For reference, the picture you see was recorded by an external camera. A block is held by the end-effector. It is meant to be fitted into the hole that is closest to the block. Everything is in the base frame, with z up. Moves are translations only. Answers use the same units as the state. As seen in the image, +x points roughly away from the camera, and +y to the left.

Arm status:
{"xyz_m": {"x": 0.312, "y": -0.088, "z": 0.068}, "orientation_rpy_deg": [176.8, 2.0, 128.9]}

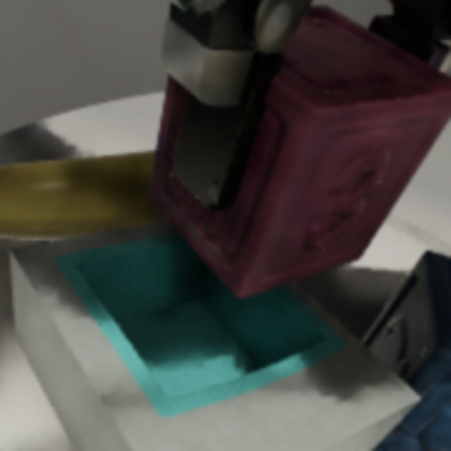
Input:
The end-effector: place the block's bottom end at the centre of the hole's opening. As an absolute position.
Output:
{"x": 0.281, "y": -0.075, "z": 0.058}
